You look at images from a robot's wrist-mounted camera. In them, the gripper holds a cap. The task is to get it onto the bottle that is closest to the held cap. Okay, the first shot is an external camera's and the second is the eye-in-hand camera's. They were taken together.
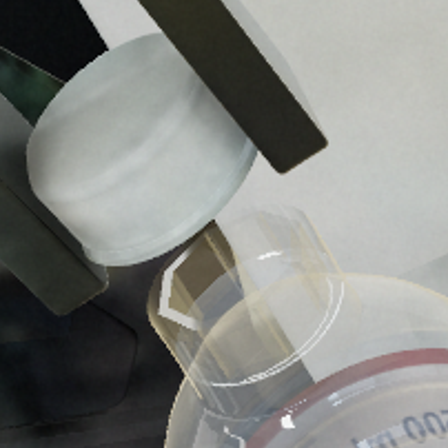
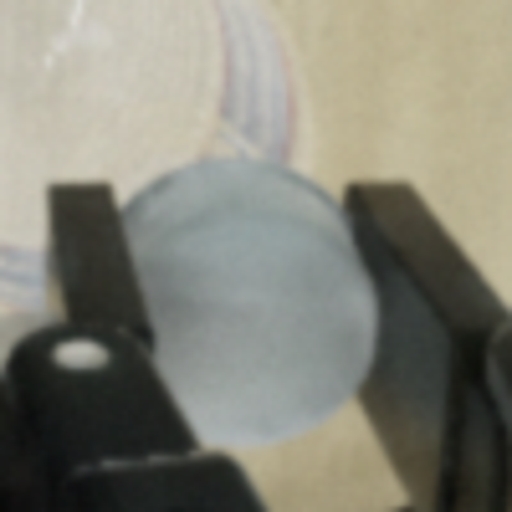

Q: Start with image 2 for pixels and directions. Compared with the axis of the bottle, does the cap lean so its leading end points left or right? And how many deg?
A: right, 7°

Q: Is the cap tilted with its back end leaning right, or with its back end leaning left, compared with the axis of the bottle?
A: left

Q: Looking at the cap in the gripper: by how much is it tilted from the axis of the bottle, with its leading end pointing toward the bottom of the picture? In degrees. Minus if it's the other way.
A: -7

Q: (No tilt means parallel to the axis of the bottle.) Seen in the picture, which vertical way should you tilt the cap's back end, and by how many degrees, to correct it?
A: Up, 7°
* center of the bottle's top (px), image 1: (229, 267)
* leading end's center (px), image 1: (165, 171)
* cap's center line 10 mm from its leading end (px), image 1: (118, 119)
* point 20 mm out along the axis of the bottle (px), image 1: (158, 153)
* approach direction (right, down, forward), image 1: [0.46, 0.78, 0.42]
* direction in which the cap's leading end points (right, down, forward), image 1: [0.55, 0.67, 0.50]
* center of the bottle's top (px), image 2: (187, 230)
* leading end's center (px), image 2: (227, 281)
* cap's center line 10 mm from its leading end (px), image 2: (244, 325)
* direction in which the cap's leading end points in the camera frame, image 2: [0.02, -0.30, 0.95]
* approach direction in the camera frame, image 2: [-0.11, -0.19, 0.98]
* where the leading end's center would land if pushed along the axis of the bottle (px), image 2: (183, 231)
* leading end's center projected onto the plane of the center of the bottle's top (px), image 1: (227, 269)
